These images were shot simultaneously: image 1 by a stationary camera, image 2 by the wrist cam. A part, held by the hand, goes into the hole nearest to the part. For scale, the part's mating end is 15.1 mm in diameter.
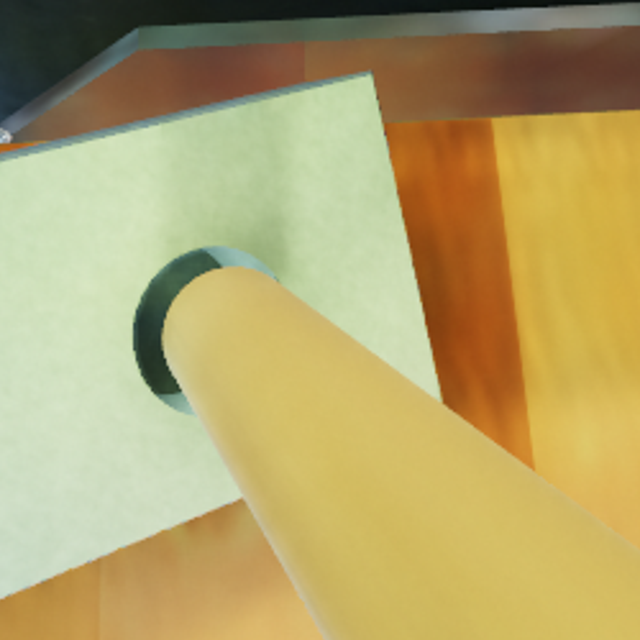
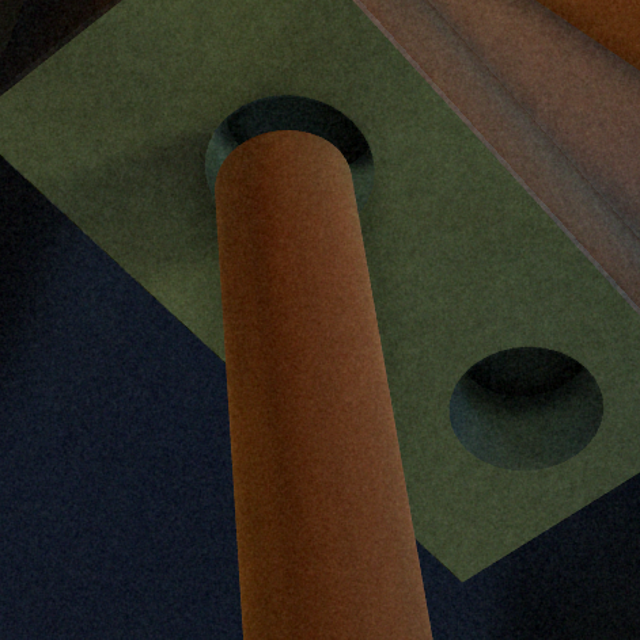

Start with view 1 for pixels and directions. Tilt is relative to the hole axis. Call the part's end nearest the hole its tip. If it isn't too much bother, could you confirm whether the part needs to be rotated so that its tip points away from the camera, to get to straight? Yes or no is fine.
No
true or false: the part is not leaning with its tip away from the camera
false
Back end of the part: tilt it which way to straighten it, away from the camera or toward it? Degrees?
Away from the camera, 9.2°
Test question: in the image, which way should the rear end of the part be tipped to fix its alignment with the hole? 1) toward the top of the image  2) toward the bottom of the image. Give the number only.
1
